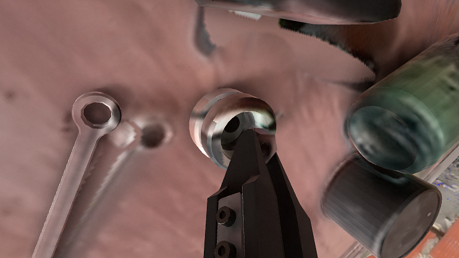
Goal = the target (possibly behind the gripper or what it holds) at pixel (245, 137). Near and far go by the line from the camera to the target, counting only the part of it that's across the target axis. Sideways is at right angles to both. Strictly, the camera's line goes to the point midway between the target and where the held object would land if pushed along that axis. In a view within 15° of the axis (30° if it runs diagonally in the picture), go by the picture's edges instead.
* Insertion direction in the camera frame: [-0.44, -0.35, 0.83]
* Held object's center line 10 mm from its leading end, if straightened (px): (264, 150)
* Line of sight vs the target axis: 38°
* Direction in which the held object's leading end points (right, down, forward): [-0.45, -0.34, 0.83]
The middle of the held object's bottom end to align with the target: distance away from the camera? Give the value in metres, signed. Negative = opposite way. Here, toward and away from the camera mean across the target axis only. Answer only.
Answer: -0.002
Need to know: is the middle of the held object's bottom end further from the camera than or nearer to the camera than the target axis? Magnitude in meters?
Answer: Further, 0.002 m
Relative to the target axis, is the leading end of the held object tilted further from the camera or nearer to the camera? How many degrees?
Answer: 0°
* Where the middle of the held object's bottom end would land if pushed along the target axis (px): (248, 138)
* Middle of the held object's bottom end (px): (252, 141)
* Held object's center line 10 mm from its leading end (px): (264, 150)
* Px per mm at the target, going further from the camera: 1.7
